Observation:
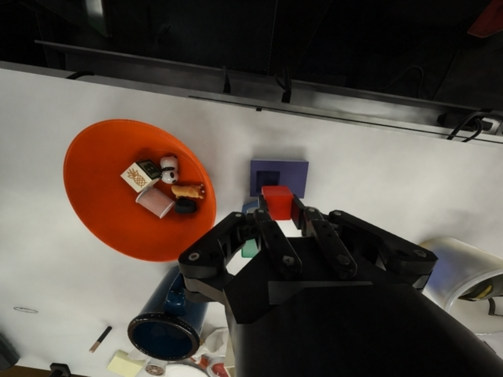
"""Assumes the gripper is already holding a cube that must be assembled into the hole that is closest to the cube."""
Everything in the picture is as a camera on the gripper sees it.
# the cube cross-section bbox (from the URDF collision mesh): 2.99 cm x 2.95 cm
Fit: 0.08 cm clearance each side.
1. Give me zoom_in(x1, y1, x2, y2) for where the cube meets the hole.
zoom_in(230, 140, 330, 240)
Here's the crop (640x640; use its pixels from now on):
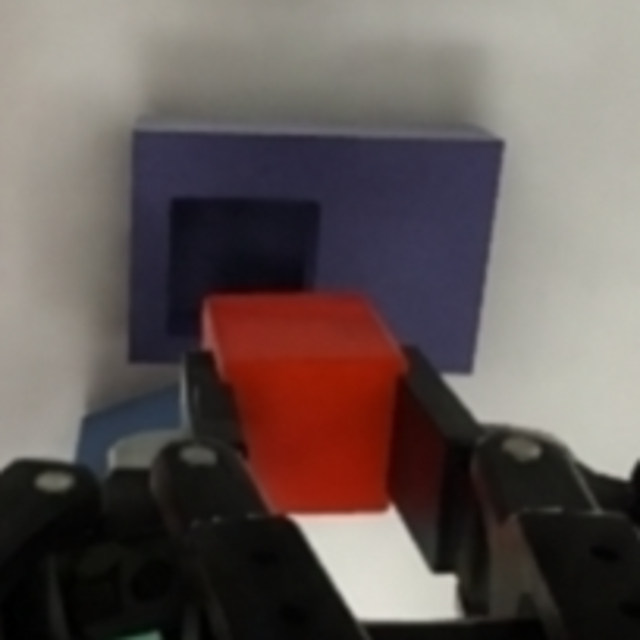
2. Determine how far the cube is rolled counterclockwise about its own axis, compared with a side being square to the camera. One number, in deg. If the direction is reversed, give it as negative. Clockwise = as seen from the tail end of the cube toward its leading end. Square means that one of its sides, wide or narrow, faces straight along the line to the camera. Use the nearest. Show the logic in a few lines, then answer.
Across its leading end, its midline runs from (201, 365) to (358, 363)
Square to the camera, that would run from (206, 390) to (355, 337)
So it's rolled about 21° clockwise
Final answer: -21
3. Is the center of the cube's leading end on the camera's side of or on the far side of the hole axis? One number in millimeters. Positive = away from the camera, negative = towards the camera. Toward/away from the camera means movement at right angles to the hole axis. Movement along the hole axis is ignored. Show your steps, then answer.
Leading end at (280, 364), hole at (241, 270)
Gap along the axis ≈ 27.3 mm
Pushed straight in, it lands at (269, 316)
Its miss has a component of 51.2 px away from the camera
Scale that way ≈ 4.45 px/mm
Offset = 51.2 / 4.45 = 11.5 mm
Final answer: 11.5
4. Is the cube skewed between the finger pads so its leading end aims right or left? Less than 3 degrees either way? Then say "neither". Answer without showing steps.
neither
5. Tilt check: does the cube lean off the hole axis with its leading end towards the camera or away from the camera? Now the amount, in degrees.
4 degrees towards
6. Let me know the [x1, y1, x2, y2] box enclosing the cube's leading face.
[199, 290, 365, 433]
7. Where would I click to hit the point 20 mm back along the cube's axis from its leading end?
(298, 414)
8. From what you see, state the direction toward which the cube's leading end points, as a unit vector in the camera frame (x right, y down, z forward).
[-0.03, -0.38, 0.92]
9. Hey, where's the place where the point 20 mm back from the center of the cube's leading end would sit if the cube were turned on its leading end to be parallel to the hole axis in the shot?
(290, 408)
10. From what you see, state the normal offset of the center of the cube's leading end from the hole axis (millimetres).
12.1
